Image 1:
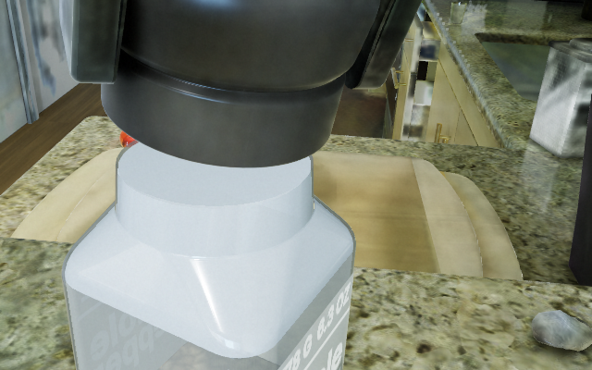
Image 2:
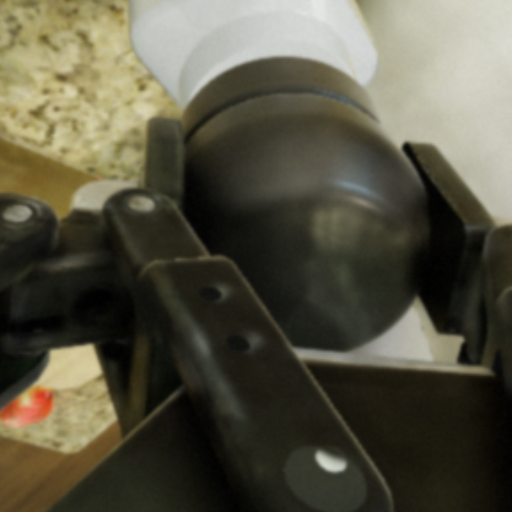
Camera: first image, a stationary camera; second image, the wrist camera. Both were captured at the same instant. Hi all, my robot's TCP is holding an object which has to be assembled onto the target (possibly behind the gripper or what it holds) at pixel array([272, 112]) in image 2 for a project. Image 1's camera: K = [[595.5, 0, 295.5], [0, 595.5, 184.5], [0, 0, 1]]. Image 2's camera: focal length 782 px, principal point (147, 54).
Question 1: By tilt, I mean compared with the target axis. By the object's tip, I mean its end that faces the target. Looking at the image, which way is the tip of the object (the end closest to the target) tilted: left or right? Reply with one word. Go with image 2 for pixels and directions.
right
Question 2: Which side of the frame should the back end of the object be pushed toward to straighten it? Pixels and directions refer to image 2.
Right
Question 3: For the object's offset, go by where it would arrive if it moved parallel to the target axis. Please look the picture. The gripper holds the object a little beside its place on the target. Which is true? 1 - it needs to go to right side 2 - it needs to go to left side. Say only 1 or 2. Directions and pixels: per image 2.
1
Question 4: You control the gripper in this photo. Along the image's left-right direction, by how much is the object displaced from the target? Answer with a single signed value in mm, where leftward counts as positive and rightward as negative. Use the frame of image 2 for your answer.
+1 mm
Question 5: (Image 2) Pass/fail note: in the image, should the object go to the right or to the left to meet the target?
To the right
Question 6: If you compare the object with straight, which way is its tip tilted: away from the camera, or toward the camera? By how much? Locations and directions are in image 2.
Away from the camera, 9 degrees
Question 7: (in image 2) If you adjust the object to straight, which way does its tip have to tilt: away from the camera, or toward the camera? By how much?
Toward the camera, 9 degrees
